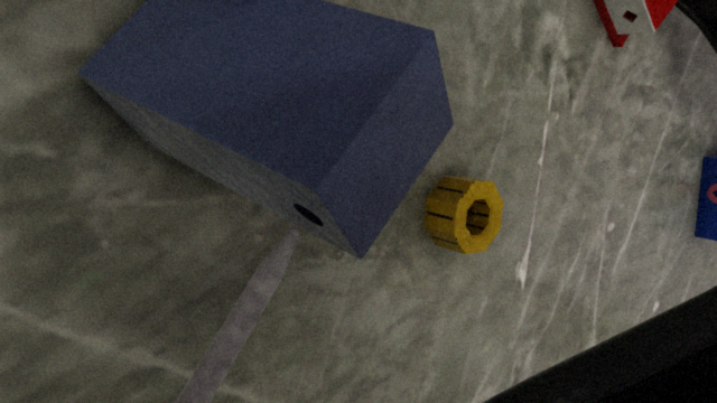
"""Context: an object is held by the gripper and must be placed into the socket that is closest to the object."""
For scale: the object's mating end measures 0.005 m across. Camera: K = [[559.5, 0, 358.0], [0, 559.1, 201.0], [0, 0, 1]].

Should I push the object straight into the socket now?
Not yet. Swing the object's rear end 5° left and 15° farther from the camera, pivoting on its leading end. Move the object 1.8 mm farther from the camera. Then guide it straight in.
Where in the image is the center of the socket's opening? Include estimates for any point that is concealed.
[308, 215]
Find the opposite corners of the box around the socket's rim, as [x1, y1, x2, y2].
[293, 203, 323, 226]
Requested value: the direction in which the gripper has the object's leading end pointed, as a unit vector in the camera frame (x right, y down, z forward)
[0.41, -0.75, 0.52]
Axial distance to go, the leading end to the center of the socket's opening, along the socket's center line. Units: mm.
4.1 mm
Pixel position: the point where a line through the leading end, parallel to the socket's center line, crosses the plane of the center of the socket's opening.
[308, 212]
